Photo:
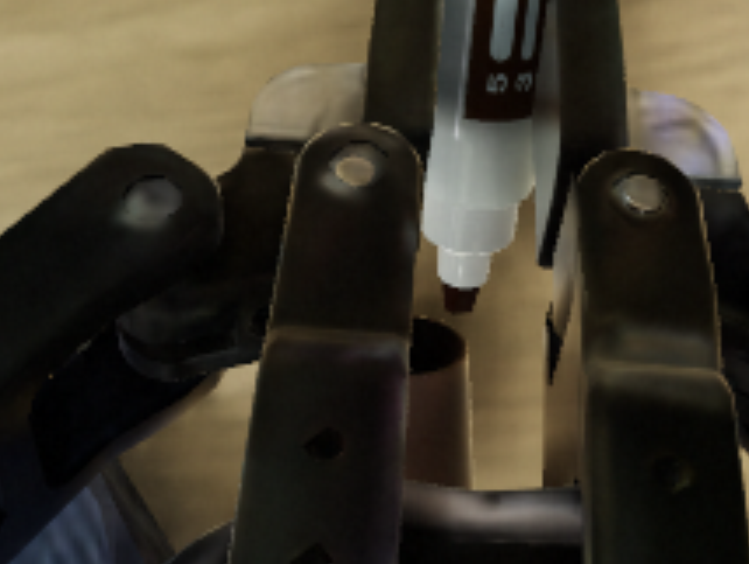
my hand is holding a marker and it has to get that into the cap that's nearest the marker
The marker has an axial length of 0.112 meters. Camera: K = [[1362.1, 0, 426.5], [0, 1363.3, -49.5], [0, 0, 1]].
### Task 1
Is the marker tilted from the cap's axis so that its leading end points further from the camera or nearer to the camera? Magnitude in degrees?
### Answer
further, 2 degrees
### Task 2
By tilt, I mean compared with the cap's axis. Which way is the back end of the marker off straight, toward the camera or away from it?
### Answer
Toward the camera, by 2°.
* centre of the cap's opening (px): [411, 344]
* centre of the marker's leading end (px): [460, 316]
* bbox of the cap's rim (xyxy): [359, 317, 462, 373]
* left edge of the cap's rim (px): [359, 342]
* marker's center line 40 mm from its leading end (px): [490, 40]
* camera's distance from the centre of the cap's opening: 19.3 cm
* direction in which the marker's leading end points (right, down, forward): [-0.09, 0.95, 0.31]
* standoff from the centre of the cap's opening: 5 mm
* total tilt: 4 degrees
